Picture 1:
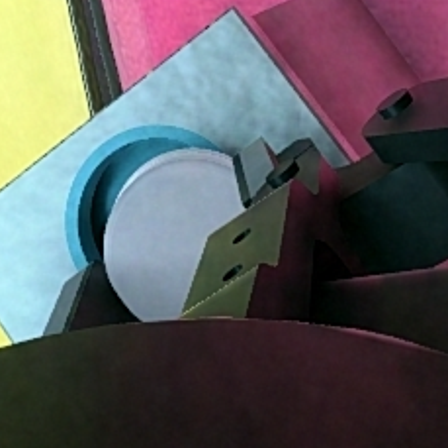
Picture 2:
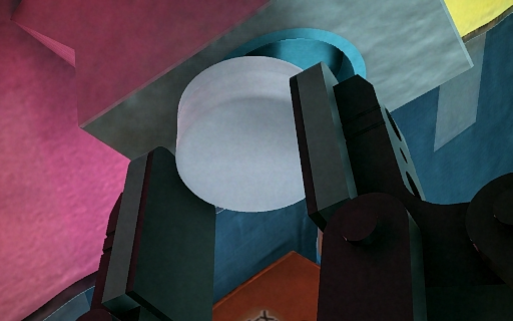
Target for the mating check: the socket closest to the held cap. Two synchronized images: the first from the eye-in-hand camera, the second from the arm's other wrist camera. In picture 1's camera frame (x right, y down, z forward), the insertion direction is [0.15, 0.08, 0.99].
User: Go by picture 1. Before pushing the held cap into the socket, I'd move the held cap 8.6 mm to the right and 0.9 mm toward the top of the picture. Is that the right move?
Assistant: Not yet. That move goes the wrong way. Swing the held cap's back end 10 degrees to the left and 5 degrees toward the top of the picture, pivoting on its leading end. Move the held cap 8.6 mm to the left and 0.9 mm toward the top of the picture. Then guide it straight in.
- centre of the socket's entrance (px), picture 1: [157, 221]
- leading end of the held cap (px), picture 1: [193, 230]
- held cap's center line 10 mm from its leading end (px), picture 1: [192, 242]
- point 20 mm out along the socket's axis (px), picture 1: [131, 235]
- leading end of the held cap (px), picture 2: [252, 115]
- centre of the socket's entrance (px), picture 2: [283, 96]
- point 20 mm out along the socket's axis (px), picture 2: [306, 164]
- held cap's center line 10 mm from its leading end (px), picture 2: [254, 148]
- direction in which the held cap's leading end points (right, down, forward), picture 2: [-0.04, -0.73, 0.69]
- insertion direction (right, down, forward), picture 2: [-0.21, -0.77, 0.60]
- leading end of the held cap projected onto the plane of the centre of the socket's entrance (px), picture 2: [247, 96]
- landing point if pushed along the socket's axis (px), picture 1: [198, 227]
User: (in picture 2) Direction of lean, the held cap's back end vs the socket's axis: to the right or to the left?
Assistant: left
